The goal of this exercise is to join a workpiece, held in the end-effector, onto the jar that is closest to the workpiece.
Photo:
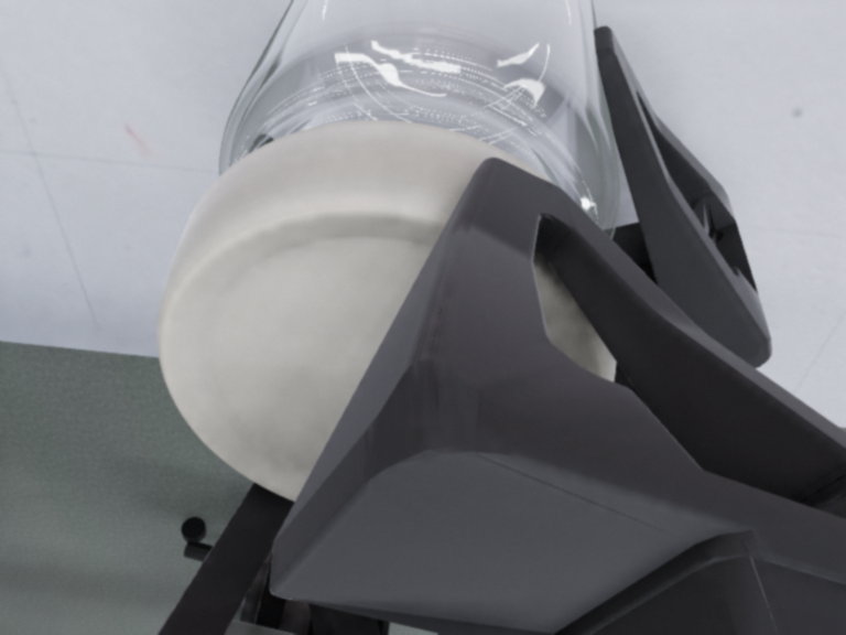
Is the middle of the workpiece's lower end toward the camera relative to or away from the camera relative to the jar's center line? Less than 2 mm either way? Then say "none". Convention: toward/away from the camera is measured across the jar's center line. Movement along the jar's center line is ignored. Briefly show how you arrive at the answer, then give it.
Leading end at [393, 320], jar at [404, 277]
Gap along the axis ≈ 5.6 mm
Pushed straight on, it lands at [396, 300]
Its miss has a component of 24.8 px away from the camera
Scale that way ≈ 3.69 px/mm
Offset = 24.8 / 3.69 = 6.7 mm
Answer: away
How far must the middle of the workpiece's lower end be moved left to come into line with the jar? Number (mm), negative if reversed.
-0.8
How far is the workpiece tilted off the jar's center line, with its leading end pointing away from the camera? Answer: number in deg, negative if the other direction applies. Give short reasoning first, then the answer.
If it were straight, the workpiece would be seen about 46° from end-on
It's seen about 42° from end-on
Its rear end leans 46 - 42 = 4° toward the camera, so its leading end points away from the camera
Answer: 4
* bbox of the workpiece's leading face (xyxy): [177, 119, 615, 459]
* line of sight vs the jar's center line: 43 degrees
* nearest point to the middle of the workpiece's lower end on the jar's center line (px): [401, 296]
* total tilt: 5 degrees
